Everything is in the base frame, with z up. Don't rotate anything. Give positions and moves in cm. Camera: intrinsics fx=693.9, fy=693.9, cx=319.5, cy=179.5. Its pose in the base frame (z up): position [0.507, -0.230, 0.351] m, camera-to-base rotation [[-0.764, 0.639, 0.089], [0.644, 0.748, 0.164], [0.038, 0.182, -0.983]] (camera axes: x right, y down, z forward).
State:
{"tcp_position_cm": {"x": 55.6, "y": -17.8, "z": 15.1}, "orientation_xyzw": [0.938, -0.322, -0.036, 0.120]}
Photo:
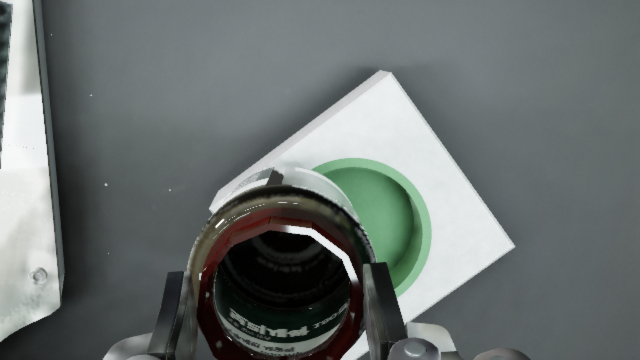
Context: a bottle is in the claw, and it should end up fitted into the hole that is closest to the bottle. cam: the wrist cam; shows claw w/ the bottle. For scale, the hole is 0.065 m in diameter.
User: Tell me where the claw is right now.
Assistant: {"x": 55.6, "y": -17.8, "z": 15.1}
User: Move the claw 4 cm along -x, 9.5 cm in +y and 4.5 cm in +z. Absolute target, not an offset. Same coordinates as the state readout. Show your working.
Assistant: Now at {"x": 55.6, "y": -17.8, "z": 15.1}
Move by {"x": -4.0, "y": 9.5, "z": 4.5}
x: 55.6 - 4.0 = 51.6
y: -17.8 + 9.5 = -8.3
z: 15.1 + 4.5 = 19.6
So: {"x": 51.6, "y": -8.3, "z": 19.6}
